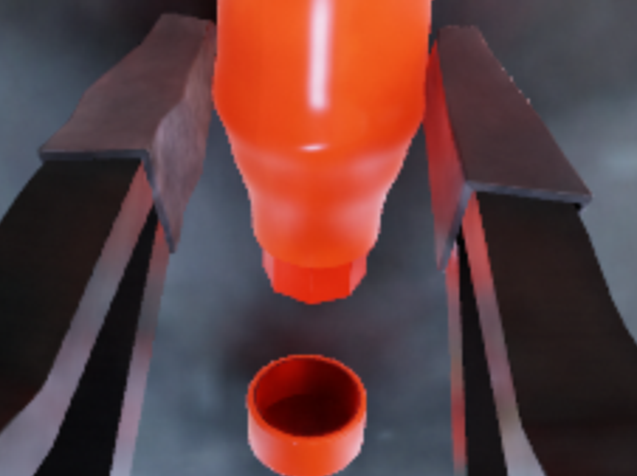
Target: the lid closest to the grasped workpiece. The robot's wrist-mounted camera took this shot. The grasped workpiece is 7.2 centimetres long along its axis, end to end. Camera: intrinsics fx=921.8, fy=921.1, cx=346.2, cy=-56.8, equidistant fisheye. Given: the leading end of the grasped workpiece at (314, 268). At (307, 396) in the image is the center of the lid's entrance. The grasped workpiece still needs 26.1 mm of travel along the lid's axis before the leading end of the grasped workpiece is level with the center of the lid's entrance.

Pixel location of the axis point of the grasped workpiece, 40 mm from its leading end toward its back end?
(322, 48)
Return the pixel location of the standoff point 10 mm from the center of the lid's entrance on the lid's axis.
(308, 358)
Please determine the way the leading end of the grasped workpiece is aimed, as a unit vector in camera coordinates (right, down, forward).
[-0.05, 0.92, 0.39]
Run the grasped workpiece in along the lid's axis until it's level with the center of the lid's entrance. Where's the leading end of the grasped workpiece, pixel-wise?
(309, 374)
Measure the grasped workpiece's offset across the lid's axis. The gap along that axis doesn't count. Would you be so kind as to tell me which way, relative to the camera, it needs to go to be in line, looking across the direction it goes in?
Toward the camera
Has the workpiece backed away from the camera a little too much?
Yes
